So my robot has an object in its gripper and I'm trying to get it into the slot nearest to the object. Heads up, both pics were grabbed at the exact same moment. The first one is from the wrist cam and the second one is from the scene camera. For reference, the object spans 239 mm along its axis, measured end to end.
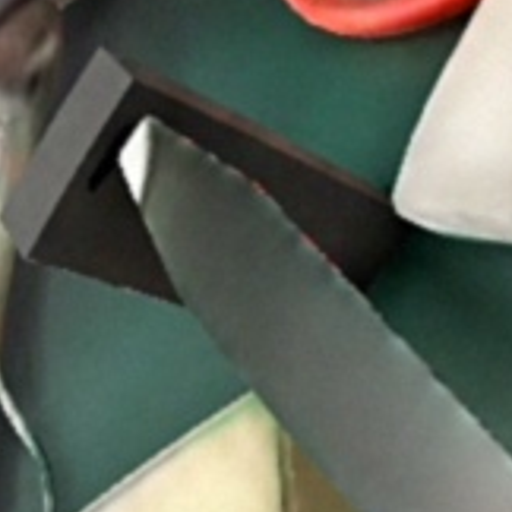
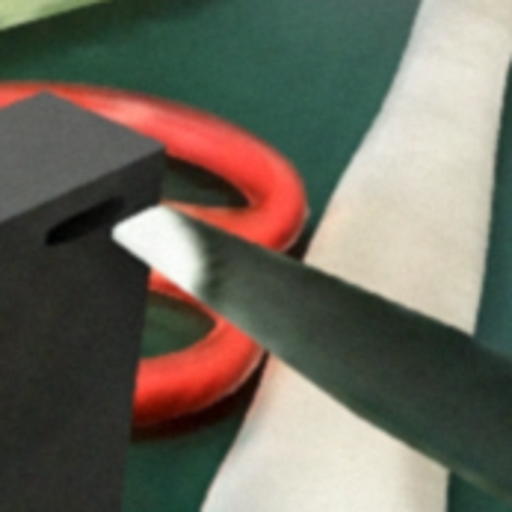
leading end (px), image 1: (135, 138)
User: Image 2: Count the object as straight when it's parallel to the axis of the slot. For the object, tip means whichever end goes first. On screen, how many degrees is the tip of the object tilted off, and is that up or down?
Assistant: 3°, up
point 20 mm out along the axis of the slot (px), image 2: (246, 301)
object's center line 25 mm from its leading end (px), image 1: (200, 206)
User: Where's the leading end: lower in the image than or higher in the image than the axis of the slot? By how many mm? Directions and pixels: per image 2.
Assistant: higher, 2.5 mm
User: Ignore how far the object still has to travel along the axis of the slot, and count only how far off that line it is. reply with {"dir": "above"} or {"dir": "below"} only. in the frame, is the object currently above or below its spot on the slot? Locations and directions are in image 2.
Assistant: {"dir": "above"}
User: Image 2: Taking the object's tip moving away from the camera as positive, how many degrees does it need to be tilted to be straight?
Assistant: 2°
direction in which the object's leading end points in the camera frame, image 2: [-0.78, -0.45, 0.44]
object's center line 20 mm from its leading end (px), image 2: (296, 308)
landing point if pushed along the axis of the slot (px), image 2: (117, 210)
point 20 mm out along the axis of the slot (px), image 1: (153, 210)
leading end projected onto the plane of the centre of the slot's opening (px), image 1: (129, 131)
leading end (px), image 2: (137, 220)
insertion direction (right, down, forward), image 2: [-0.79, -0.40, 0.47]
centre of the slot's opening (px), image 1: (110, 158)
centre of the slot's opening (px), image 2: (86, 222)
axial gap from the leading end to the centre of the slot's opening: 2.7 mm
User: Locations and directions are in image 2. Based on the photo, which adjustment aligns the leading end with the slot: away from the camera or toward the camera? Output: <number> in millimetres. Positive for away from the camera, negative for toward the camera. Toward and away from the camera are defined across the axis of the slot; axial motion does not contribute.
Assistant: -4.4
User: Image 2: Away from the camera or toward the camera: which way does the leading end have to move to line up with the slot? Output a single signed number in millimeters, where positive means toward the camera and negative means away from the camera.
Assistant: 4.4
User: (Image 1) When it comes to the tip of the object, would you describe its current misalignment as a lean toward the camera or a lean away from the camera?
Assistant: Toward
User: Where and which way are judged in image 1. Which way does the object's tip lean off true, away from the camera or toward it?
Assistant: Toward
